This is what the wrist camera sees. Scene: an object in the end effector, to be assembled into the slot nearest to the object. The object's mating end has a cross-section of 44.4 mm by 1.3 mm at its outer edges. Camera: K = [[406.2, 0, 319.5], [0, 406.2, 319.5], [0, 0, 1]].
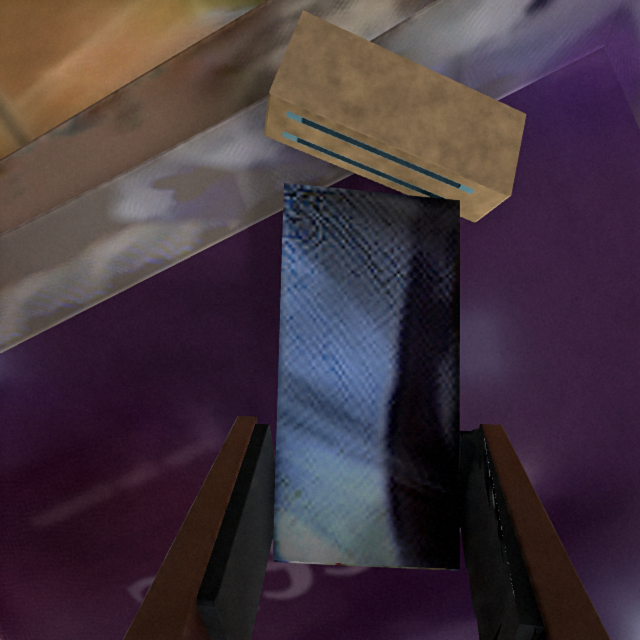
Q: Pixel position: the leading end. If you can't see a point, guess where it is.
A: [372, 190]
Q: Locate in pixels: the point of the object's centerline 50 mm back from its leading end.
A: [369, 393]
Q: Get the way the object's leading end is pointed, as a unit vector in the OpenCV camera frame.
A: [0.04, -0.99, 0.16]
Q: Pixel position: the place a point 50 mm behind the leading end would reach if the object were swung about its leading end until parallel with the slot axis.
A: [315, 382]
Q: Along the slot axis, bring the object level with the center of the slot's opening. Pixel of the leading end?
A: [384, 152]
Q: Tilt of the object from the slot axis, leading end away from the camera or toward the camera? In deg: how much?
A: Toward, 6 degrees
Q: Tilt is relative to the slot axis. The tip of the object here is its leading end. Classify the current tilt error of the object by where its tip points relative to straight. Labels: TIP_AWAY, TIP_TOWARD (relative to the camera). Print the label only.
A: TIP_TOWARD
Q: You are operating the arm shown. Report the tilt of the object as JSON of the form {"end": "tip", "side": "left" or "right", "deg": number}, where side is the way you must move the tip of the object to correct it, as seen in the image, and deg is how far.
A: {"end": "tip", "side": "right", "deg": 15}
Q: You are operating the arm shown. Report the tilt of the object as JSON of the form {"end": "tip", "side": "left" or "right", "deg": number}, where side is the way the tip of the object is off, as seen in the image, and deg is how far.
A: {"end": "tip", "side": "left", "deg": 15}
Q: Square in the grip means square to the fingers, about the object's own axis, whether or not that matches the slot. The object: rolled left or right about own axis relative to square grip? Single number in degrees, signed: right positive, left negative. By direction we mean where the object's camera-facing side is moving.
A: 11
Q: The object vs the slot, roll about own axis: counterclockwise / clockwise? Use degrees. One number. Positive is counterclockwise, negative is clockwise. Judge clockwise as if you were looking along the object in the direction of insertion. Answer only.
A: 8
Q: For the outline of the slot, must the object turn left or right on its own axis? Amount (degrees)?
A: Right, 8 degrees
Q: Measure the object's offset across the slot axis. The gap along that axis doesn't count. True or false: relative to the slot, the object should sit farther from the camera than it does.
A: True
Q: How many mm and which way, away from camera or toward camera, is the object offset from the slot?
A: 1 mm toward the camera.
